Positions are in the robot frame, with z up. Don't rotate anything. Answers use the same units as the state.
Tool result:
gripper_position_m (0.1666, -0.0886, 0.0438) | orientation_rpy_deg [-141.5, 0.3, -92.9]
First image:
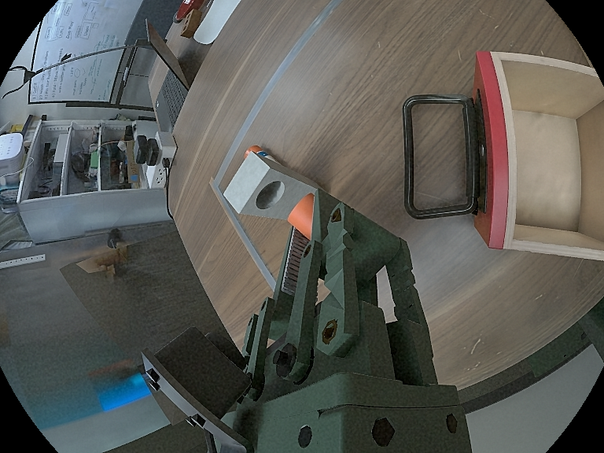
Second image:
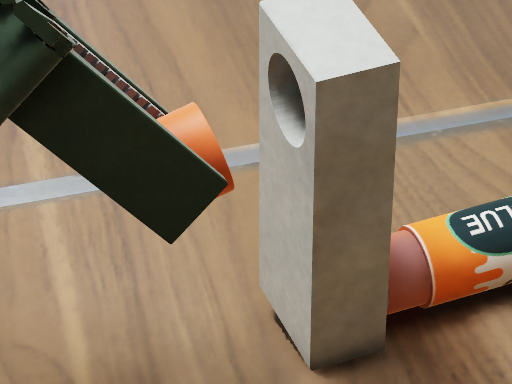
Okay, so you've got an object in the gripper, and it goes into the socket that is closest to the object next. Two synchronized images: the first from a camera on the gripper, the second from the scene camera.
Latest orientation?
[-141.5, 0.3, -92.9]
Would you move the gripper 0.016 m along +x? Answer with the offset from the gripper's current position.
(0.0160, 0.0000, 0.0000)
